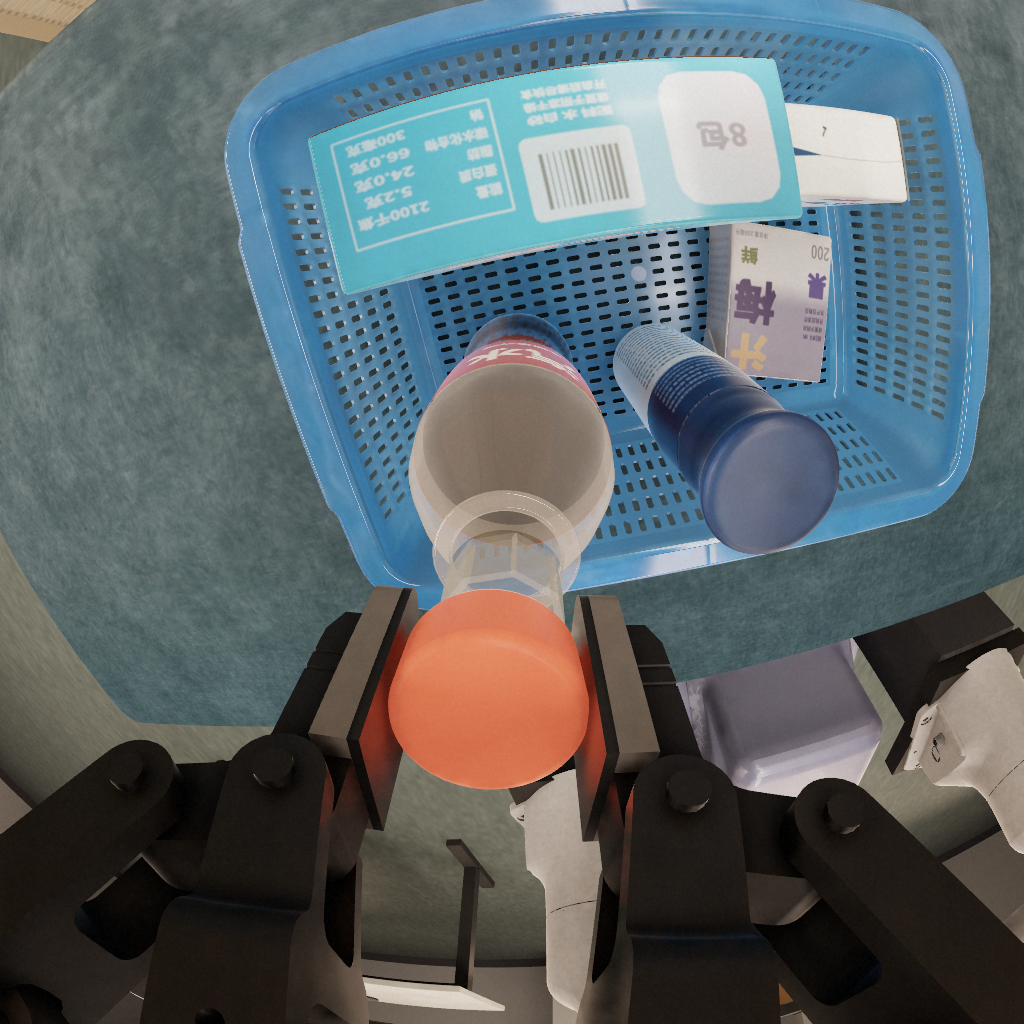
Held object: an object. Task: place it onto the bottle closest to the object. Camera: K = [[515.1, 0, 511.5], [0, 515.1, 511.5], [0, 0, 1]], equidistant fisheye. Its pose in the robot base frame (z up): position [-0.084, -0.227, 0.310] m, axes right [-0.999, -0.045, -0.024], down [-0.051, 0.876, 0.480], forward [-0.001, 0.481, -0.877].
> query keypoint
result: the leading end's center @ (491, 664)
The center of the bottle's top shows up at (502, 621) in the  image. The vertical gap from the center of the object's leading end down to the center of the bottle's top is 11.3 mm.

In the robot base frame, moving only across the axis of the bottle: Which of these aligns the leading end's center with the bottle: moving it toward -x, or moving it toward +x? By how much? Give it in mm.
-x, 1.5 mm

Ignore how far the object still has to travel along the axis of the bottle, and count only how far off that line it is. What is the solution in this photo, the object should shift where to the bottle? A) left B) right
B

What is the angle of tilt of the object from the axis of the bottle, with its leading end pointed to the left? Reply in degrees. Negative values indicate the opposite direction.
1

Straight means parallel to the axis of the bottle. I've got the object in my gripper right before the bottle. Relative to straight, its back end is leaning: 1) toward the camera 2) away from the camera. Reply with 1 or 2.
1

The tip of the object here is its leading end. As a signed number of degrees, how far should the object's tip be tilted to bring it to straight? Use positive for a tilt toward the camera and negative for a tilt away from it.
+14°

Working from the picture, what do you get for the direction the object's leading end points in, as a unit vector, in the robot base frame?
[0.02, 0.25, -0.97]

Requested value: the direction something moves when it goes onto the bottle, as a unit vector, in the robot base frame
[0.00, 0.00, -1.00]

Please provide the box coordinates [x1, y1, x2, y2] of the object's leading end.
[406, 586, 576, 730]

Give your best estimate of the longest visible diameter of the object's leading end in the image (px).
171 px

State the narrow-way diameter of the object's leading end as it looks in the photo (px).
144 px

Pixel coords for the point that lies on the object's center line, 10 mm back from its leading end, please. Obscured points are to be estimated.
(489, 697)

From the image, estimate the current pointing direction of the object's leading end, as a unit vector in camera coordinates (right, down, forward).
[-0.01, -0.25, 0.97]

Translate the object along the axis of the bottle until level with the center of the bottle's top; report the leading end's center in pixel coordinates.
(494, 621)
